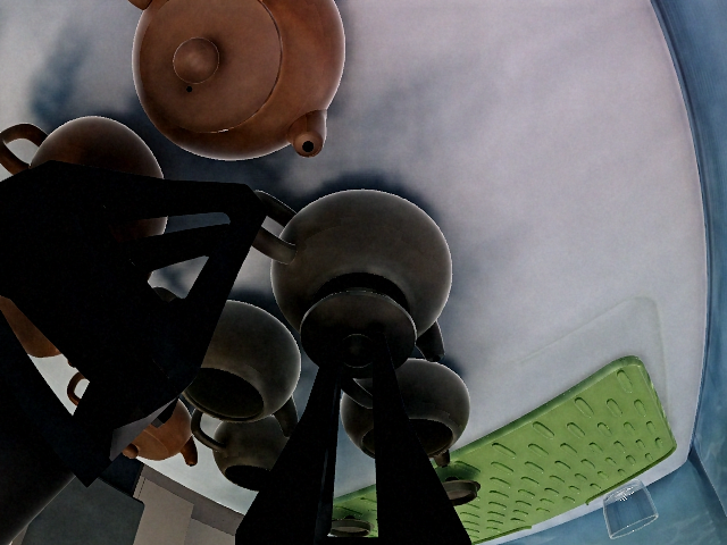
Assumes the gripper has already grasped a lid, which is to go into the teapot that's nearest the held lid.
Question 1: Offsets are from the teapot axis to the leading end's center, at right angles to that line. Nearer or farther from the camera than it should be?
farther
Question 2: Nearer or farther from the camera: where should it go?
nearer
